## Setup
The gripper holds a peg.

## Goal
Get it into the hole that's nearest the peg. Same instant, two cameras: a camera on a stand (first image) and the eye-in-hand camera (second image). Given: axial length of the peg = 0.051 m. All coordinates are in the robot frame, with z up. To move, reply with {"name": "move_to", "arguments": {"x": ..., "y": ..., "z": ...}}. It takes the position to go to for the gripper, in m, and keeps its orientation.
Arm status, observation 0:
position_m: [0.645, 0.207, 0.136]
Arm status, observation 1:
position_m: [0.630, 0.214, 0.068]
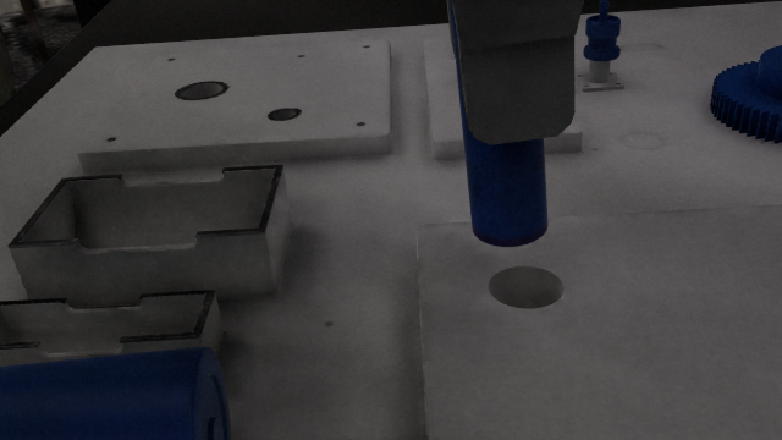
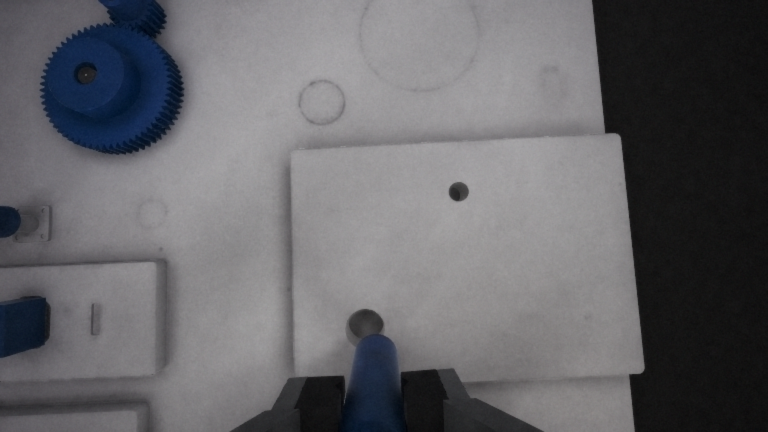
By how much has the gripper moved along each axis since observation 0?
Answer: [-0.015, 0.007, -0.068]
